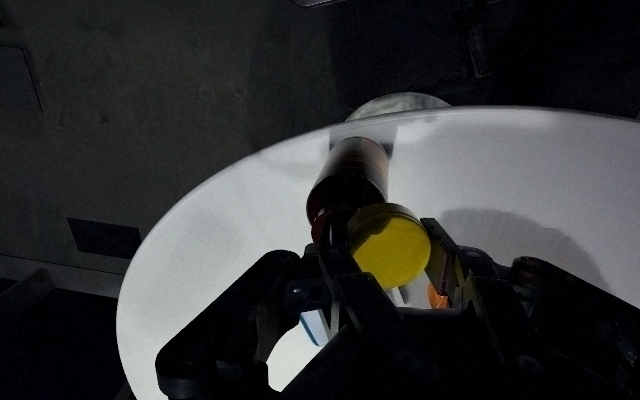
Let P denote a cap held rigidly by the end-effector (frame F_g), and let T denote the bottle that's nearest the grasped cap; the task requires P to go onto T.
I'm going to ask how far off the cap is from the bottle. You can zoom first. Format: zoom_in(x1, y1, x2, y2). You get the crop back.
zoom_in(260, 60, 540, 340)
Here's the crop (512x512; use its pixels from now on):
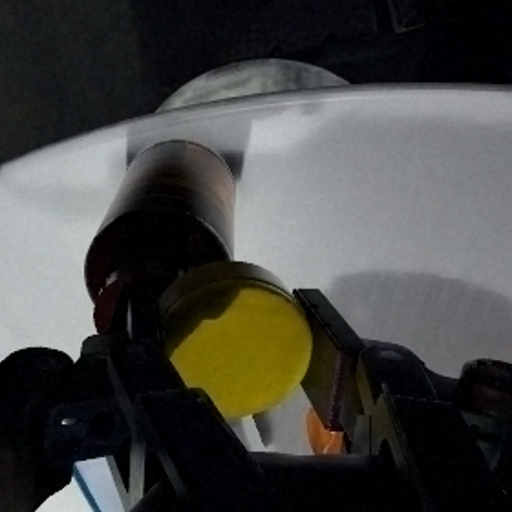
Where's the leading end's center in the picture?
(224, 326)
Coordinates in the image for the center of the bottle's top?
(147, 321)
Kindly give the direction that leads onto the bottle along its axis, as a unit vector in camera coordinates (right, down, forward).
[0.19, -0.46, 0.87]
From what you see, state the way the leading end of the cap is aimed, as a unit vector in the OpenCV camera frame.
[0.00, -0.41, 0.91]
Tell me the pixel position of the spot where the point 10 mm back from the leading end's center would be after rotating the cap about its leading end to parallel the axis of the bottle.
(223, 348)
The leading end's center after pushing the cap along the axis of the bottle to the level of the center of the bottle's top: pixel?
(224, 311)
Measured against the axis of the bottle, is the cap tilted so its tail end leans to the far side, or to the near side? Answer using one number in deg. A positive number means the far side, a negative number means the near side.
-4
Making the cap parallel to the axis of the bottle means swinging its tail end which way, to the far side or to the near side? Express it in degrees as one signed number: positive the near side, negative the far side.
-4
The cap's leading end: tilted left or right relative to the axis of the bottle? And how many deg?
10° left
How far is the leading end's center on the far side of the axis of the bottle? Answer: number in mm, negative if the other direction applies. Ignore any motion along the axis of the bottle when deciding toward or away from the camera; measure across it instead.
-7.5
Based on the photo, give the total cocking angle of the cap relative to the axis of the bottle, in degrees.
11
